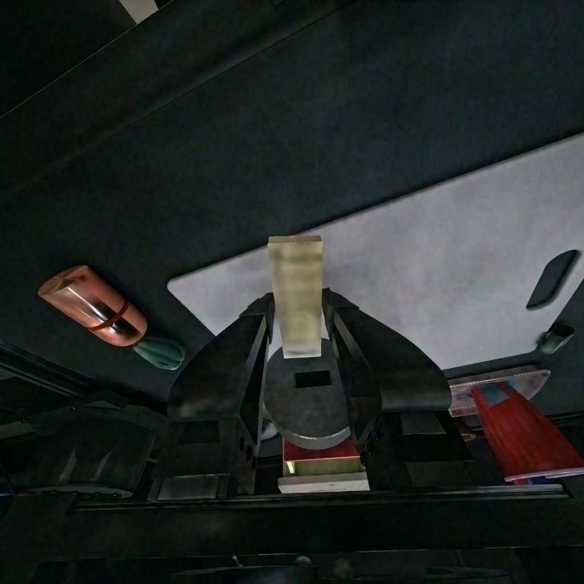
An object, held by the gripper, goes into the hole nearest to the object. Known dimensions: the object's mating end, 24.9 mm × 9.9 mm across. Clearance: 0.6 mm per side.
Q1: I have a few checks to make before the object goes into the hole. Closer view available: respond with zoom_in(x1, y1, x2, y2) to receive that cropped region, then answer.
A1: zoom_in(170, 190, 400, 420)
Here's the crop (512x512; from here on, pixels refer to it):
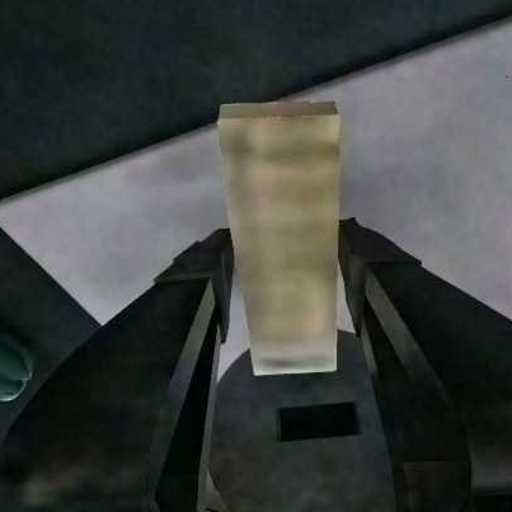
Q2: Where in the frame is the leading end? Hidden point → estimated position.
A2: [294, 361]
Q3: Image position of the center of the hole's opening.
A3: [317, 421]
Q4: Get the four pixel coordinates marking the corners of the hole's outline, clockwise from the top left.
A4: [278, 408], [353, 402], [359, 433], [280, 440]
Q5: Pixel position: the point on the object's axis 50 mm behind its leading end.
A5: [286, 219]
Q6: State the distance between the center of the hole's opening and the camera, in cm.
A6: 17.8 cm
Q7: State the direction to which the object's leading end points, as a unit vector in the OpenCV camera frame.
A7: [0.07, 0.86, 0.51]
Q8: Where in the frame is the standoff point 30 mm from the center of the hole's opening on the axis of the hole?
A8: [317, 372]
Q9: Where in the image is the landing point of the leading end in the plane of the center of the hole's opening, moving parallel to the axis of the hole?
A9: [297, 407]
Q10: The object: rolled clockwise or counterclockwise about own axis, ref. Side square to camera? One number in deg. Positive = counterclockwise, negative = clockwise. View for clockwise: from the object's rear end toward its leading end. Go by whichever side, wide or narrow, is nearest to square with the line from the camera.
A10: +0.3
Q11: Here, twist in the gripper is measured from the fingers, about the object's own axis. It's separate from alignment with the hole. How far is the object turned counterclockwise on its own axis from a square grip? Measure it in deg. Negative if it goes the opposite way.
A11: -0.3
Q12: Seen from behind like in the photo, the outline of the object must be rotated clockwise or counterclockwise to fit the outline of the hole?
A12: counterclockwise
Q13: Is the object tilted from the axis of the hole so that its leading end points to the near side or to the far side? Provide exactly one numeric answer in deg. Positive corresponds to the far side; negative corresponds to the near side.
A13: -11.3
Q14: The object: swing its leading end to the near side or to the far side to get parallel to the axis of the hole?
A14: Far side
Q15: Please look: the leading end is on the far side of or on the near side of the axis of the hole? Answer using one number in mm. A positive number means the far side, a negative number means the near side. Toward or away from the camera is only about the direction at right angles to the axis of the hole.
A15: +5
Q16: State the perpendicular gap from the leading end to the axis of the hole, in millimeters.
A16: 8 mm
